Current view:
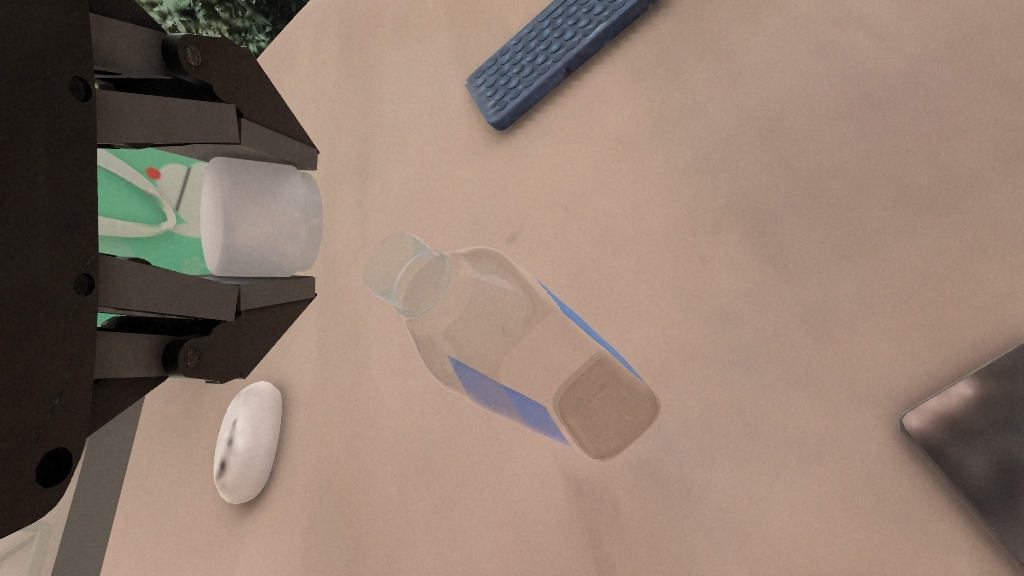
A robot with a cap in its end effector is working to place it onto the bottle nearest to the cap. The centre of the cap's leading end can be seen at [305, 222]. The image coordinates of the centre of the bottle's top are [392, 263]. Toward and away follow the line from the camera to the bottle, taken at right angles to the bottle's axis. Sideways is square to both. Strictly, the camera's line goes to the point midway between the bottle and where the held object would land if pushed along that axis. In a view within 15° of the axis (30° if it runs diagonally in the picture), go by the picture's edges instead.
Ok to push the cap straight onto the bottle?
No. Swing the cap's tail end 29° up in the image and 3° towards the camera, pivoting on its leading end. Shift the cap 4.2 mm up in the image and 10.9 mm away from the camera. Then guide it straight on.
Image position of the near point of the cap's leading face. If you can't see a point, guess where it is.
[322, 235]
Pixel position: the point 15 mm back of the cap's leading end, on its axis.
[249, 218]
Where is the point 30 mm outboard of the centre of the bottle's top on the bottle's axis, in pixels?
[327, 220]
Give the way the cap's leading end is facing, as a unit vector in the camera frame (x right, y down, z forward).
[0.76, -0.01, 0.65]
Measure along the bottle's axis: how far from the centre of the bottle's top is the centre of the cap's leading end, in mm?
40.9 mm
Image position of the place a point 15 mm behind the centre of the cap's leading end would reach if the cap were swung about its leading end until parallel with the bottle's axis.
[260, 194]
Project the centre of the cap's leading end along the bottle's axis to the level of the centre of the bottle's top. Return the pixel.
[400, 283]
